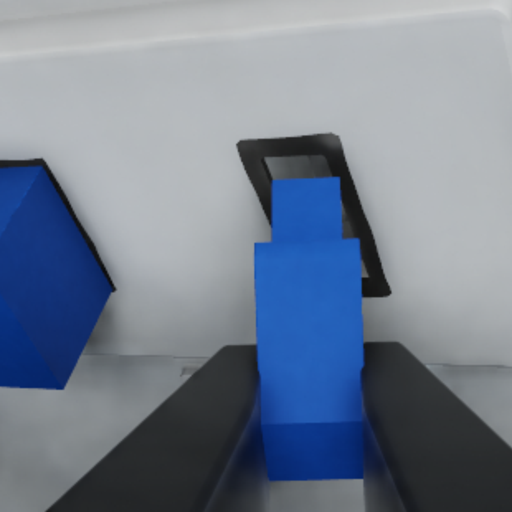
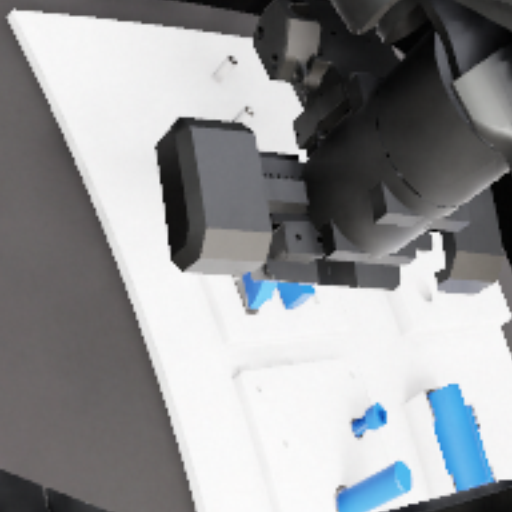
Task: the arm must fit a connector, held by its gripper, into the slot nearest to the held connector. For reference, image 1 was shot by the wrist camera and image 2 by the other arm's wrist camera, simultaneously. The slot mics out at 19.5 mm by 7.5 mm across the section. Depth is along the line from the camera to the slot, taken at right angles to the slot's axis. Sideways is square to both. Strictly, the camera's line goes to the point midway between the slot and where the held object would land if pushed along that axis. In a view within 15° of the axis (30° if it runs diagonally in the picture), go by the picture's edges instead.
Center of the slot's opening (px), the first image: (317, 222)
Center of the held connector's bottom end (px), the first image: (309, 240)
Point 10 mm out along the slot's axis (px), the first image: (292, 290)
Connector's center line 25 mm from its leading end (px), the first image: (314, 445)
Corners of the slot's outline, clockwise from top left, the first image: (258, 157), (325, 153), (371, 283), (310, 283)
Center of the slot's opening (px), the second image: (244, 292)
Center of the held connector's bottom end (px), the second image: (251, 292)
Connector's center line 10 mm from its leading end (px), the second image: (258, 281)
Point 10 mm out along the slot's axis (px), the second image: (256, 283)
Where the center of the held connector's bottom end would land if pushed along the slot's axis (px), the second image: (245, 297)
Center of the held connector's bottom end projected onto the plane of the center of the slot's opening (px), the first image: (321, 206)
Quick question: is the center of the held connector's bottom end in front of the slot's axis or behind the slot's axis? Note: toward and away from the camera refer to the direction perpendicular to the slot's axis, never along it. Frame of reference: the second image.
In front
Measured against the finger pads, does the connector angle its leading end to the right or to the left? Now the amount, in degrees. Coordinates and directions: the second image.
Hard to tell from this view: probably between 11 degrees left and 28 degrees right. A closer look or another angle would help.
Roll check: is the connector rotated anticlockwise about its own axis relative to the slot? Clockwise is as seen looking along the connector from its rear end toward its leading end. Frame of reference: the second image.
No
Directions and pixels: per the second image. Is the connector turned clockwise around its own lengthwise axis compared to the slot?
Yes
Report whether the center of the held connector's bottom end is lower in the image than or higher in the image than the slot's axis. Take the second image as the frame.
Lower
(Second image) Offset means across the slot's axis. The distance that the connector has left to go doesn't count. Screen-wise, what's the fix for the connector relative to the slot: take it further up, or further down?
Take it further up on the screen.
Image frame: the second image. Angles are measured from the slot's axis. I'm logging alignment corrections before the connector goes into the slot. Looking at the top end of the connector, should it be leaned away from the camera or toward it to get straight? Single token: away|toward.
away
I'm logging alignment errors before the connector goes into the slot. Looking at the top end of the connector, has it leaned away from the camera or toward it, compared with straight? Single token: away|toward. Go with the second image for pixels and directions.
toward
